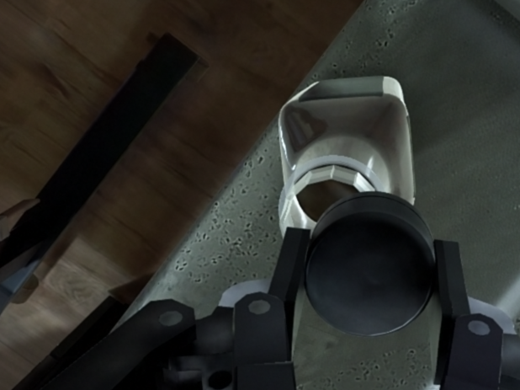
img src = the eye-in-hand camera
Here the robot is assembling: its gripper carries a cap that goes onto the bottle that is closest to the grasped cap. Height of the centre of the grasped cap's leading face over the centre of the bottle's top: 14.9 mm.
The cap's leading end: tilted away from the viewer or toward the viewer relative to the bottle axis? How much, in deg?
5.0° toward
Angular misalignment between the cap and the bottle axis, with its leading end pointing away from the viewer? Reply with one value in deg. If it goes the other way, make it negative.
-5.0
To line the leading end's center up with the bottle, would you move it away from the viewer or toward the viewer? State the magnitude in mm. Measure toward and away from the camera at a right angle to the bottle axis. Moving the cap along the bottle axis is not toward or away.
1.0 mm toward
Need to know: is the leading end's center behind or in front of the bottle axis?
Behind
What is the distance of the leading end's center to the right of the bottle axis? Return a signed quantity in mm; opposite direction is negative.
14.4
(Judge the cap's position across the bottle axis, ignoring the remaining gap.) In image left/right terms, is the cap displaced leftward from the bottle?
No
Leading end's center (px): (371, 250)
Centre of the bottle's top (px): (329, 224)
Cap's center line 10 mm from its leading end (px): (370, 265)
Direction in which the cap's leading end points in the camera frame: [0.00, -0.19, 0.98]
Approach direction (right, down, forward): [-0.01, -0.10, 0.99]
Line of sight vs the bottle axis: 18.7°
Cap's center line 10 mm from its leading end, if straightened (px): (371, 262)
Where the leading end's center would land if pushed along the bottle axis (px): (372, 233)
